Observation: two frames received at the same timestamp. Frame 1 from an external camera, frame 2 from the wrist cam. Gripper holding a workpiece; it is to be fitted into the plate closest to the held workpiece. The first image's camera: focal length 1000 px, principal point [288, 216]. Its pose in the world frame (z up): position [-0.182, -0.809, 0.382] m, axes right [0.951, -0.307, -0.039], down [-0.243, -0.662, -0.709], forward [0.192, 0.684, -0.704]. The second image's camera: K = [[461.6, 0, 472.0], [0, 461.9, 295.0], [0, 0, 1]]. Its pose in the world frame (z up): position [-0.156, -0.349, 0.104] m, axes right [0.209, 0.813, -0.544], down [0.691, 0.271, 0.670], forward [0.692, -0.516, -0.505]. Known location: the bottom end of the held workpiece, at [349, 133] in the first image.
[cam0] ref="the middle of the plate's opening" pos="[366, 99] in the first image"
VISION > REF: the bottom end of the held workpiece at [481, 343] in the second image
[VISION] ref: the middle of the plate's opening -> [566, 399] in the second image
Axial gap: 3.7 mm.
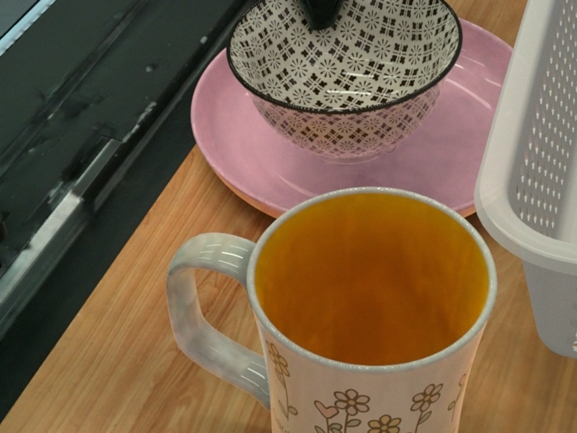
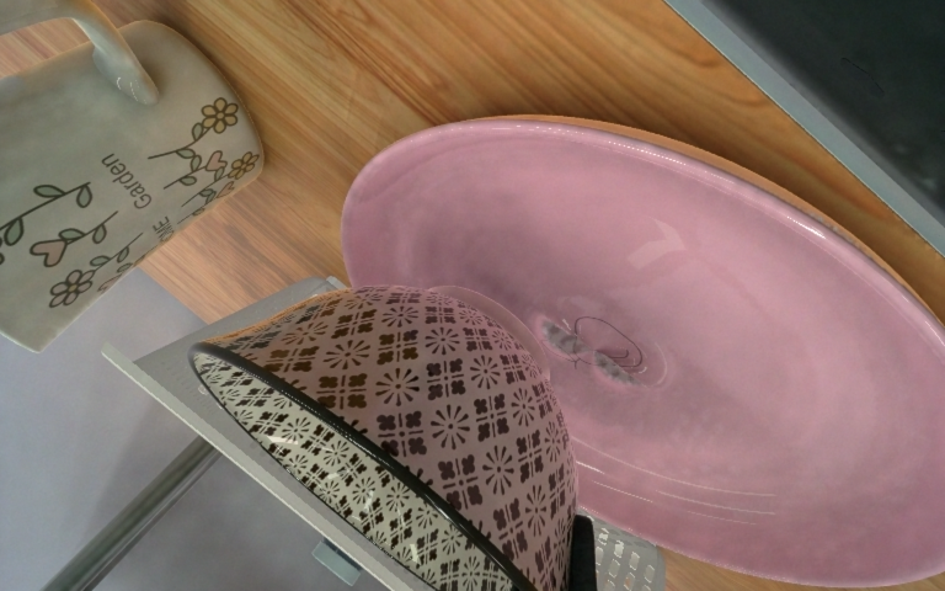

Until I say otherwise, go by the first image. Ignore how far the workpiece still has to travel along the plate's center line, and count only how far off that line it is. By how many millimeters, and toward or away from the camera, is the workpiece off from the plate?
33.7 mm toward the camera.
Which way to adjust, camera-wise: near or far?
Far.
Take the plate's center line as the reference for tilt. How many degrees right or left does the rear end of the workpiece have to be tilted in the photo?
3° right.
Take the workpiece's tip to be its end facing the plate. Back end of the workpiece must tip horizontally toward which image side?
Right
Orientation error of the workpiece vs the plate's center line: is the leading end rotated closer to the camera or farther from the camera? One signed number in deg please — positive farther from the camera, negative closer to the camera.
0
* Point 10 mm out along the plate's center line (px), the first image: [367, 85]
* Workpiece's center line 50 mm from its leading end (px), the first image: [344, 56]
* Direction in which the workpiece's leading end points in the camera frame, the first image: [0.10, 0.71, 0.70]
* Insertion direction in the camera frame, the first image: [0.04, 0.71, 0.70]
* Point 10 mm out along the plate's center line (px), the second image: [553, 423]
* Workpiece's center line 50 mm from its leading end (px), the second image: [387, 468]
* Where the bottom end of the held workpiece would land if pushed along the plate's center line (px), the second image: [487, 335]
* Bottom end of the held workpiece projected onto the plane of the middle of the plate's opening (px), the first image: [349, 138]
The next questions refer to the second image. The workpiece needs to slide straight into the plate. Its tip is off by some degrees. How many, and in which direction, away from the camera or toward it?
3 degrees, away from the camera.
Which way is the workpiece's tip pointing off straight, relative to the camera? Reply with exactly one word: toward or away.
away
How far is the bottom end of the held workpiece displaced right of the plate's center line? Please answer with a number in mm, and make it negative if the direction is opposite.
-34.2
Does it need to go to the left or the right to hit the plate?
right
